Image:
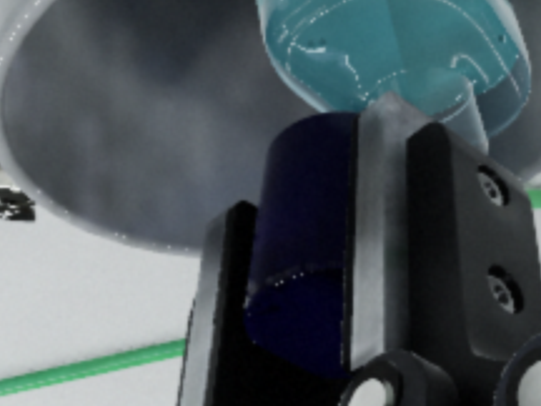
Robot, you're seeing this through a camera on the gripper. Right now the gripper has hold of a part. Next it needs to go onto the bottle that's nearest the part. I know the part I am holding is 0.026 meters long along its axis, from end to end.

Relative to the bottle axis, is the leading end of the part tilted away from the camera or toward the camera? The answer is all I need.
away
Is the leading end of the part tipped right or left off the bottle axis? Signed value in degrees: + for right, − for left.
9
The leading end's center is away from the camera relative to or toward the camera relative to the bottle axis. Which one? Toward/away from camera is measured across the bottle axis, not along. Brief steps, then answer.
Leading end at (346, 170), bottle at (418, 101)
Gap along the axis ≈ 9.5 mm
Pushed straight on, it lands at (334, 112)
Its miss has a component of 7.9 px toward the camera
Scale that way ≈ 3.77 px/mm
Offset = 7.9 / 3.77 = 2.1 mm
=> toward
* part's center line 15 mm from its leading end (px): (342, 255)
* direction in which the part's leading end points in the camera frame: [0.00, -0.75, 0.67]
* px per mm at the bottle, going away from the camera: 3.7
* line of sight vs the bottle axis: 58°
